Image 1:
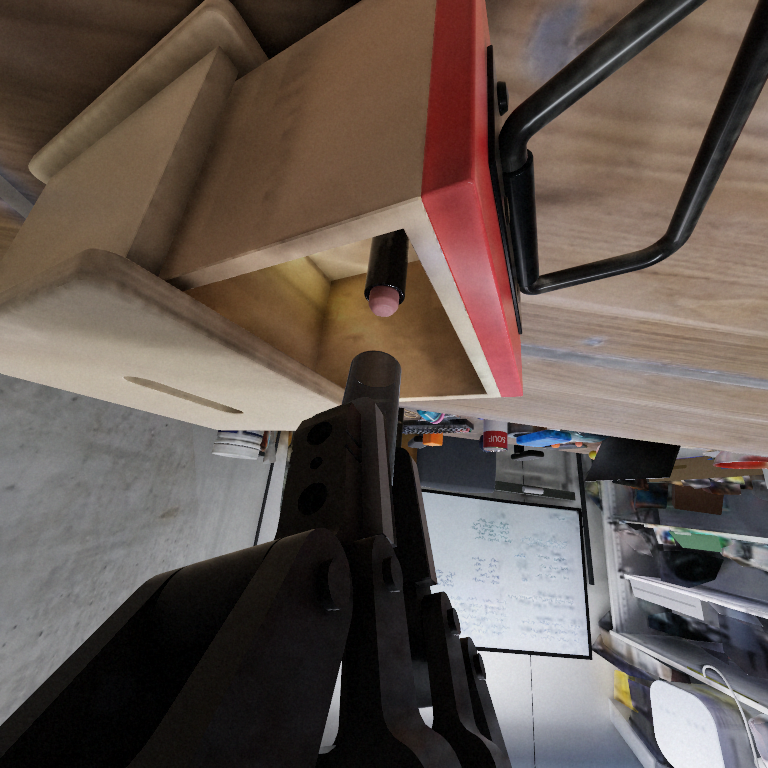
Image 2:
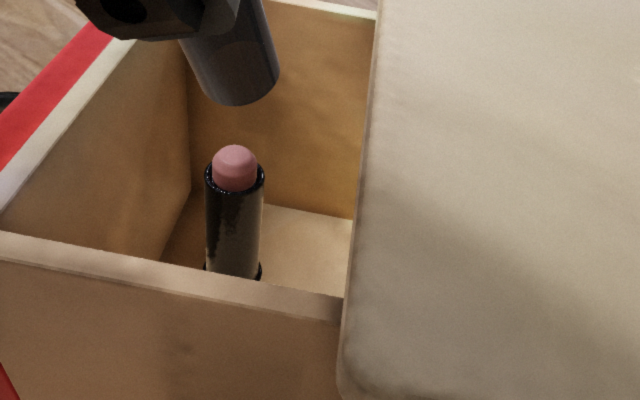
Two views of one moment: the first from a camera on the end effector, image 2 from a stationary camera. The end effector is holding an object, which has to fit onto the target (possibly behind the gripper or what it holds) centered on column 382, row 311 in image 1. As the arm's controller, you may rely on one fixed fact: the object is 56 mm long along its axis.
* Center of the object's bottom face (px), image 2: (239, 72)
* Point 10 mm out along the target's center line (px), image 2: (236, 122)
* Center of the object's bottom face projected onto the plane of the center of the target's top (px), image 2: (236, 152)
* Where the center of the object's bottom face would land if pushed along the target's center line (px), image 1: (382, 312)
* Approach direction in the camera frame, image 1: [0.10, -0.94, 0.33]
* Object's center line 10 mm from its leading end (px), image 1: (372, 390)

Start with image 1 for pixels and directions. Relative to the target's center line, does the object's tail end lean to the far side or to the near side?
Near side

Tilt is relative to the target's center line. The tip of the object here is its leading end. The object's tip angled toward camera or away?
away

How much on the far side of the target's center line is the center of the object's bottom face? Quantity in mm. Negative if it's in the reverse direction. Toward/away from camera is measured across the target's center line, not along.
+0.6

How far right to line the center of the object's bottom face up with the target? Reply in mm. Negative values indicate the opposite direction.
-0.1
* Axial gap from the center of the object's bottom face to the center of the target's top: 23.9 mm
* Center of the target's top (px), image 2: (235, 154)
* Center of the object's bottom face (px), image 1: (375, 370)
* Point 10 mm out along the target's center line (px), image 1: (379, 335)

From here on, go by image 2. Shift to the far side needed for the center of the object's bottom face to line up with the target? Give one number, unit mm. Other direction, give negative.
-0.5
